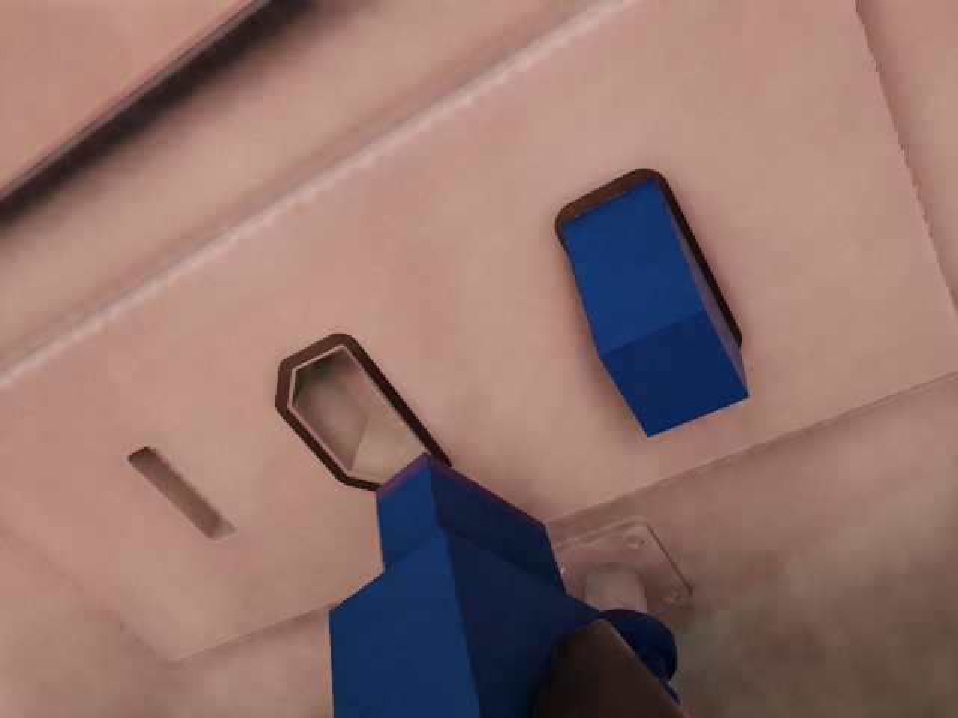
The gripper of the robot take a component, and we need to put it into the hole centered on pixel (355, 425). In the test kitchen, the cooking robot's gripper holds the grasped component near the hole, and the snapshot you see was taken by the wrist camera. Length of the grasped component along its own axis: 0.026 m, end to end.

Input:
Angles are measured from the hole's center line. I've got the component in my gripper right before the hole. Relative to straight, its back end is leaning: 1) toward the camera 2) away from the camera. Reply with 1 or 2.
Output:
2

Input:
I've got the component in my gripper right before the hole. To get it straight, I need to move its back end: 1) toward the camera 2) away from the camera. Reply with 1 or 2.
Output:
1

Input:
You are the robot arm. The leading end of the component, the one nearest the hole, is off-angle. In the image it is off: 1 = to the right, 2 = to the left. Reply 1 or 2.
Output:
2

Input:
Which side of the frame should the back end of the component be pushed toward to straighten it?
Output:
Left

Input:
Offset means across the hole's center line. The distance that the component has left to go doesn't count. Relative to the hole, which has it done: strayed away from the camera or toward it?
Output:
toward

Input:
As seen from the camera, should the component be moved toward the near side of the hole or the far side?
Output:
far

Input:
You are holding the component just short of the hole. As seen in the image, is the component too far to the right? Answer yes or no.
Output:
Yes

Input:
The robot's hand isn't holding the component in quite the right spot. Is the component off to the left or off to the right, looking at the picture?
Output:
It's off to the right.

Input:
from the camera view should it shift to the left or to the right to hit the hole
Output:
to the left
